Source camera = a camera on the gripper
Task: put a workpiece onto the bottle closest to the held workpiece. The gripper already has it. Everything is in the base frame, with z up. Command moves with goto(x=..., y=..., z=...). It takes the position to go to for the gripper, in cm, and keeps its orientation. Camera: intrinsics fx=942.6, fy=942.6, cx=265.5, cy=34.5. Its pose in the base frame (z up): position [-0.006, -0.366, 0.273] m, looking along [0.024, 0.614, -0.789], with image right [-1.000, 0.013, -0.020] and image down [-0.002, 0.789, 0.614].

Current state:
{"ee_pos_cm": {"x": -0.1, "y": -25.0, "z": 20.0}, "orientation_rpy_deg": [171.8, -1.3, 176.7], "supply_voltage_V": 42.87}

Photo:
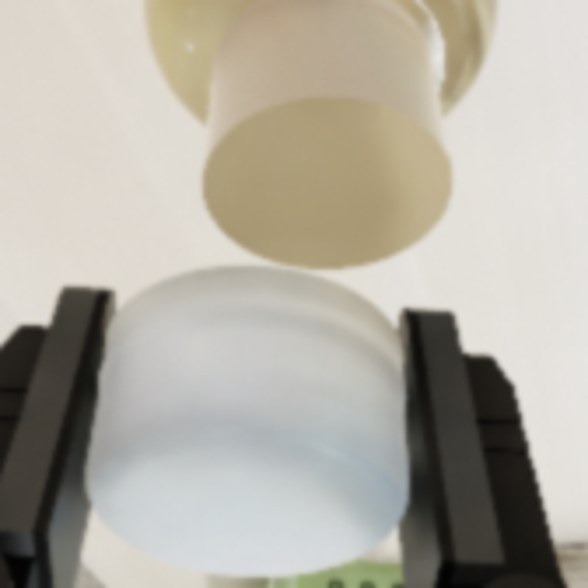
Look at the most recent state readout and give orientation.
[171.8, -1.3, 176.7]
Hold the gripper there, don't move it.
goto(x=-0.1, y=-25.0, z=20.0)
